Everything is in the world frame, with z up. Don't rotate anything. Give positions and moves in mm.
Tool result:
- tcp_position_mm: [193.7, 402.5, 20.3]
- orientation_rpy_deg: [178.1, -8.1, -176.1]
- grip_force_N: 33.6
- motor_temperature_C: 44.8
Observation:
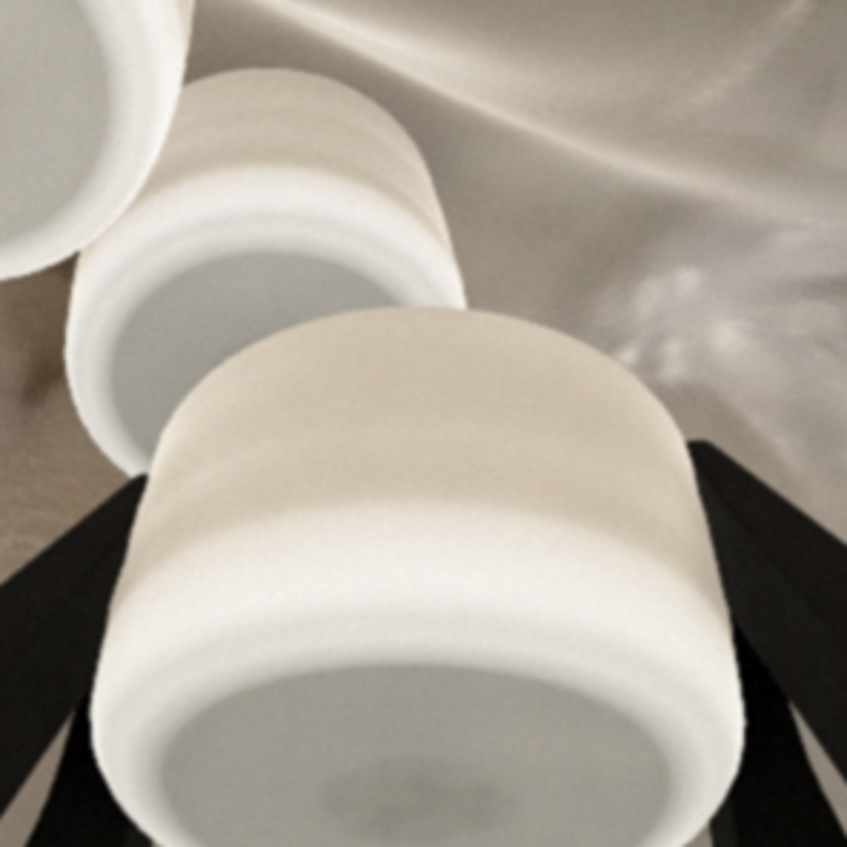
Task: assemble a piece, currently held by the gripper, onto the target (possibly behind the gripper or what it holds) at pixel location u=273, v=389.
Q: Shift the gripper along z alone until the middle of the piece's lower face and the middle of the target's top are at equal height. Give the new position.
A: [193.7, 402.5, -13.4]
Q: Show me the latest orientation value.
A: [178.1, -8.1, -176.1]
